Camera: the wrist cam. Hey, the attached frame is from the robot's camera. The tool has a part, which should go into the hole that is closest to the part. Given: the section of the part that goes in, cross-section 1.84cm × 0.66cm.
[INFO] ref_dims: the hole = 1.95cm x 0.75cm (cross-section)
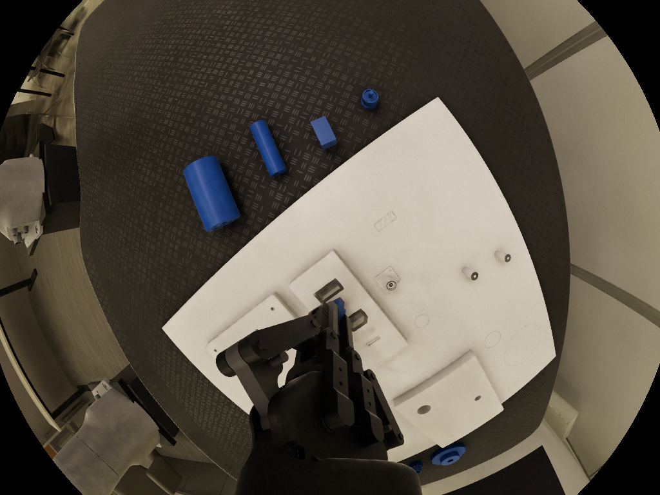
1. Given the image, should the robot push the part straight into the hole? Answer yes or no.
No. Swing the part's back end 4° right and 17° towards the camera, pivoting on its leading end. Shift the part 5.2 mm left and 9.2 mm towards the camera. Then slide it straight in.
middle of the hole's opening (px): (328, 291)
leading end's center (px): (333, 304)
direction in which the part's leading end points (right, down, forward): [0.14, -0.46, 0.88]
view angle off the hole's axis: 22°
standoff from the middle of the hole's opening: 4.2 mm
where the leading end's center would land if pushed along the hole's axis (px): (333, 302)
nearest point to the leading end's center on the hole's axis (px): (328, 293)
